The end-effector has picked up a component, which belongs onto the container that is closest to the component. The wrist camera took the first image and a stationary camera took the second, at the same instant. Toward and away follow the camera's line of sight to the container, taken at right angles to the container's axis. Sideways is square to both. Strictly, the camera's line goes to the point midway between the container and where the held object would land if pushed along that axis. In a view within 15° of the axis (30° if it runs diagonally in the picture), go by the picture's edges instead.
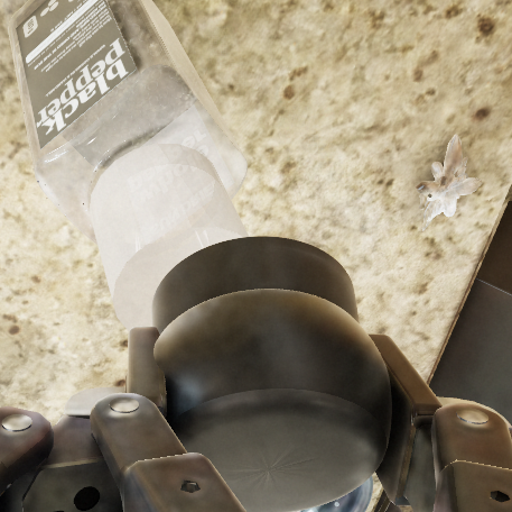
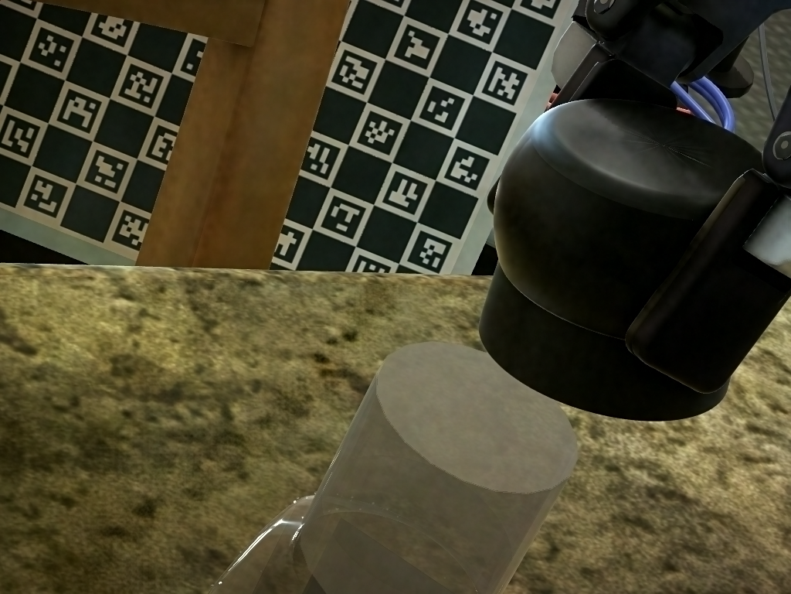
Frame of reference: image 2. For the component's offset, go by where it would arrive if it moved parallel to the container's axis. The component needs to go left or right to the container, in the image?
Left

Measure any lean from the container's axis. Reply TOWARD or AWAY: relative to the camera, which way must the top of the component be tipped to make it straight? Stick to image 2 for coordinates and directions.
TOWARD

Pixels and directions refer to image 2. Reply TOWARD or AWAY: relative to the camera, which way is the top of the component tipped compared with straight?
AWAY

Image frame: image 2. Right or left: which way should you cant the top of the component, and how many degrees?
Right, 12 degrees
